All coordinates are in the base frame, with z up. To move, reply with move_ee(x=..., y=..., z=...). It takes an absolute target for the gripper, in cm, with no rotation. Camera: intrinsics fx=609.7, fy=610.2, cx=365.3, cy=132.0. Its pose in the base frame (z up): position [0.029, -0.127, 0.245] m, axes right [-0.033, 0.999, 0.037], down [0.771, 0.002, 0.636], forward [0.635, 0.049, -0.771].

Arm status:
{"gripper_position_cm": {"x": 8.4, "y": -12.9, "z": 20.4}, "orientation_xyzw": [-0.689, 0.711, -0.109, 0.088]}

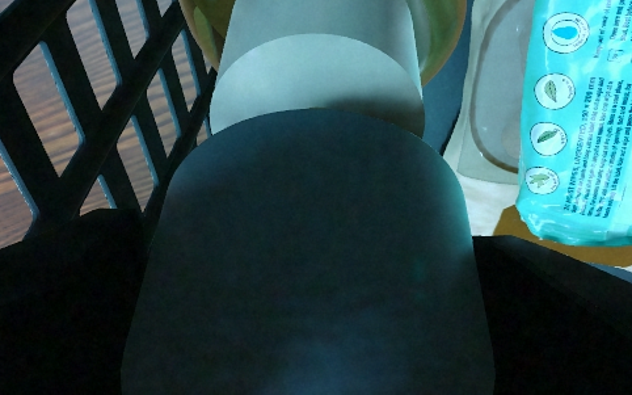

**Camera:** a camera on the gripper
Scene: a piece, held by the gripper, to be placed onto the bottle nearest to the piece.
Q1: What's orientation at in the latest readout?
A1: [-0.689, 0.711, -0.109, 0.088]

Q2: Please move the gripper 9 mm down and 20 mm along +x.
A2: move_ee(x=10.4, y=-12.9, z=19.5)

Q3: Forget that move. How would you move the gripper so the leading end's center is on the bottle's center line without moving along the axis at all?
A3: move_ee(x=8.1, y=-12.9, z=20.4)
